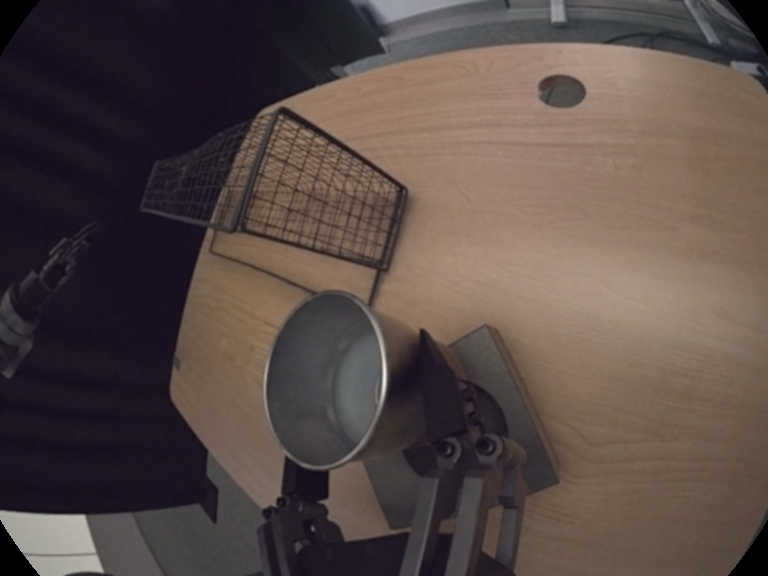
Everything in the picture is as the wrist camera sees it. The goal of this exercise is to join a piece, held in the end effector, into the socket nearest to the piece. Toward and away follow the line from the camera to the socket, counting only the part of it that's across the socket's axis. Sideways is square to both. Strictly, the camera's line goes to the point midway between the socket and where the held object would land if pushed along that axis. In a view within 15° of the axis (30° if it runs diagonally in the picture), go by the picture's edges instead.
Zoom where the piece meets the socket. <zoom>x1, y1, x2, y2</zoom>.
<zoom>210, 206, 580, 576</zoom>
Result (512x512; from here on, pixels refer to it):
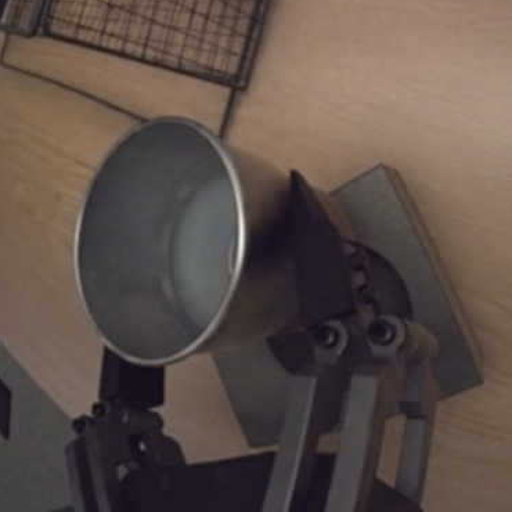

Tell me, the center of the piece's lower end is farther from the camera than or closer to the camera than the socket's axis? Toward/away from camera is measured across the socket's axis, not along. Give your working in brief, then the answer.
Leading end at (286, 256), socket at (332, 317)
Gap along the axis ≈ 6.8 mm
Pushed straight in, it lands at (292, 255)
Its miss has a component of 16.1 px farther from the camera
Scale that way ≈ 2.04 px/mm
Offset = 16.1 / 2.04 = 7.9 mm
Answer: farther

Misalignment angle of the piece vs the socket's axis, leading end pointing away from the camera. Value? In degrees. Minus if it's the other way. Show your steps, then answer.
Leading end at (286, 256)
50 mm back along its center line: (213, 248)
If it were straight, that would be at (224, 266)
The difference has a component of 5.9 px farther from the camera
At about 2.37 px/mm, that's 5.9 / 2.37 = 2.5 mm
Its back end leans asin(2.5 / 50) = 3° that way, so its leading end points closer to the camera
Answer: -3

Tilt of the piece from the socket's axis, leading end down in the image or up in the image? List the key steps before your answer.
Leading end at (286, 256)
50 mm back along its center line: (213, 248)
If it were straight, that would be at (224, 266)
The difference has a component of 21.0 px up in the image
At about 2.79 px/mm, that's 21.0 / 2.79 = 7.5 mm
Its back end leans asin(7.5 / 50) = 9° that way, so its leading end points down in the image
Answer: down

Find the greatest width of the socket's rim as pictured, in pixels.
154 px

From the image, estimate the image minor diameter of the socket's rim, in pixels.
149 px

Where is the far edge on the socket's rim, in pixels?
(265, 338)

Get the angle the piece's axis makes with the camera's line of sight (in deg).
31 degrees

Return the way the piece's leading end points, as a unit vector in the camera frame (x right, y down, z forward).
[0.60, 0.32, 0.73]

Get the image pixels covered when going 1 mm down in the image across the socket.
2.2
